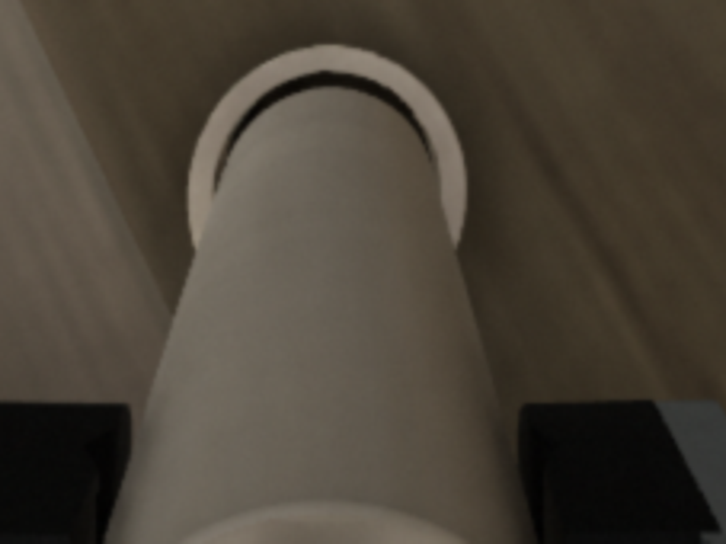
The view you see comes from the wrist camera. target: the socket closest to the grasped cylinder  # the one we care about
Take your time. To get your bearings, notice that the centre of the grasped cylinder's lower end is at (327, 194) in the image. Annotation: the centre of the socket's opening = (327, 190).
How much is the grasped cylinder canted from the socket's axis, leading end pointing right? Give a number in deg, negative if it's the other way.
0

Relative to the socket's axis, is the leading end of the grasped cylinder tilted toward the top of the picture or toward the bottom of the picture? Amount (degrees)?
13 degrees up

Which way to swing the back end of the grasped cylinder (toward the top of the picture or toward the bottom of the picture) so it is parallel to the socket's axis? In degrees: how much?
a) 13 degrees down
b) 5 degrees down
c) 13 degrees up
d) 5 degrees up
c
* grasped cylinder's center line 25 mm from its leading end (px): (324, 274)
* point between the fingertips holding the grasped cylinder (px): (325, 485)
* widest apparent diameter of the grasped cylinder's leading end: 221 px
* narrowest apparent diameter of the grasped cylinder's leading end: 210 px
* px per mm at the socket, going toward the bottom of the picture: 7.4

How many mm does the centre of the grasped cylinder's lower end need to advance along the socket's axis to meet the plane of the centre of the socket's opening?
Hard to tell when looking along the axis: roughly 0 to 10 mm. A side view would help.
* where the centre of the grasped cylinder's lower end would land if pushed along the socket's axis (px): (327, 187)
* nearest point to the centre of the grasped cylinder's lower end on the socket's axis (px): (327, 197)
